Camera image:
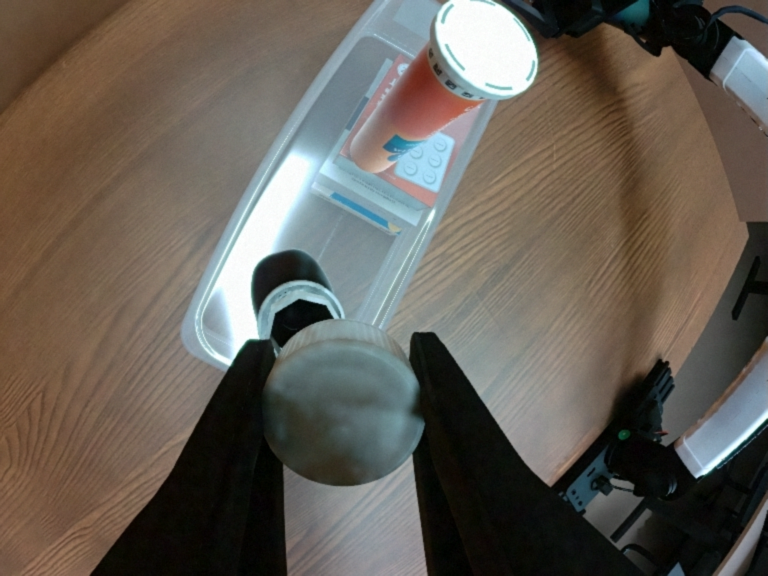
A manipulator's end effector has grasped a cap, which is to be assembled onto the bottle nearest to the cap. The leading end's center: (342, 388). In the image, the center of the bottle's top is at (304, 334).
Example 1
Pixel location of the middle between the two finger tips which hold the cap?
(340, 362)
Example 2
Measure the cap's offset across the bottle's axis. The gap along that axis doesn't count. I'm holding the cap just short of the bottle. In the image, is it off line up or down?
down
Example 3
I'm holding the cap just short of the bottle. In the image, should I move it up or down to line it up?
up
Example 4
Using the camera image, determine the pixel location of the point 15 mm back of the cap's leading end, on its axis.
(342, 420)
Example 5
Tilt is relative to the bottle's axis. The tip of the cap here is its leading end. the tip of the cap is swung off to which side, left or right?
right
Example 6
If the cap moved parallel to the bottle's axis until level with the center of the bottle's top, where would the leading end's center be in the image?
(321, 345)
